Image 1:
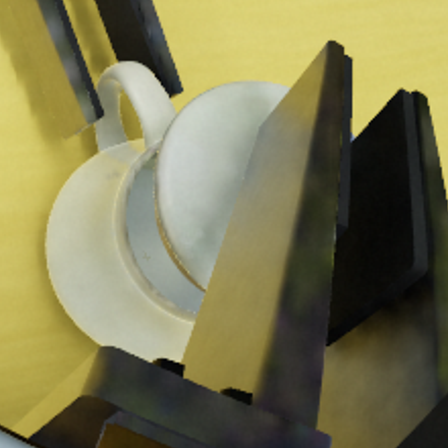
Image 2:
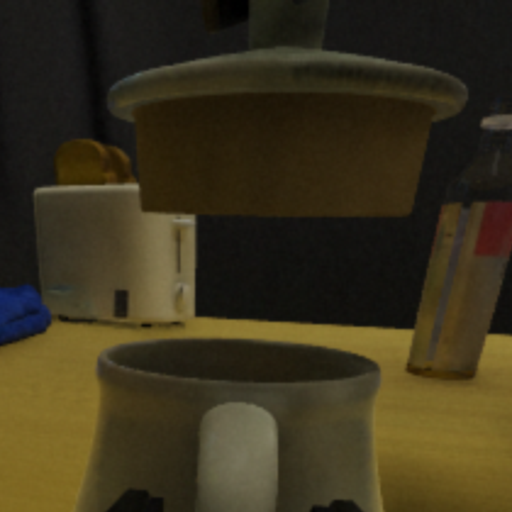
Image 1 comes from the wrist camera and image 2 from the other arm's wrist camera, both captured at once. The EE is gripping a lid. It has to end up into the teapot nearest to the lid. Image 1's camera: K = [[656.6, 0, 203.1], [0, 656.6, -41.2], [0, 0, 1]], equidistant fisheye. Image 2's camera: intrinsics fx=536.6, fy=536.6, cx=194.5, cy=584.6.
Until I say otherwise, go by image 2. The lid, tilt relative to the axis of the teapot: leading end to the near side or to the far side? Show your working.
Leading end at (272, 213)
20 mm back along its center line: (283, 76)
If it were straight, that would be at (284, 78)
The difference has a component of 2.3 px to the near side
At about 1.62 px/mm, that's 2.3 / 1.62 = 1.4 mm
Its tail end leans asin(1.4 / 20) = 4° that way, so its leading end points to the far side
So: Far side
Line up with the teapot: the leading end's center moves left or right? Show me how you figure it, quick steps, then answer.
Leading end at (272, 213), teapot at (237, 356)
Gap along the axis ≈ 26.5 mm
Pushed straight in, it lands at (260, 356)
Its miss has a component of 22.3 px right
Scale that way ≈ 4.46 px/mm
Offset = 22.3 / 4.46 = 5.0 mm
So: Left
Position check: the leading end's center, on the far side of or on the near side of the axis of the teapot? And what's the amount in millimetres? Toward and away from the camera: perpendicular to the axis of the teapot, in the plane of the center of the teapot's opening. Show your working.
Image 2: leading end at (272, 213), teapot at (237, 356)
Image 1: leading end at (248, 212), teapot at (219, 222)
Let g be the gap along the axis, d the offset away from image 2's camera, and s the offset to the right in image 2
s ≈ 5.0 mm
In image 2 it looks 26.4 mm out along the axis: 0.99 g + 0.14 d = 26.4
In image 1 it looks 0.8 mm across the axis (down is positive): 1.0 d - 0.03 s = 0.8
Solving: g = 26.5 mm, d = 1.0 mm
So: Far side, 1.0 mm
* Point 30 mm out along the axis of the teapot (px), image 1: (267, 199)
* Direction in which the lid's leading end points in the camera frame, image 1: [-0.38, 0.59, 0.71]
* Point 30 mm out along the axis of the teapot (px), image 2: (249, 190)
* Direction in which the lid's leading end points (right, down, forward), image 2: [-0.01, 0.81, 0.58]
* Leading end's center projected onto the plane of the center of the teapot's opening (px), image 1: (207, 231)
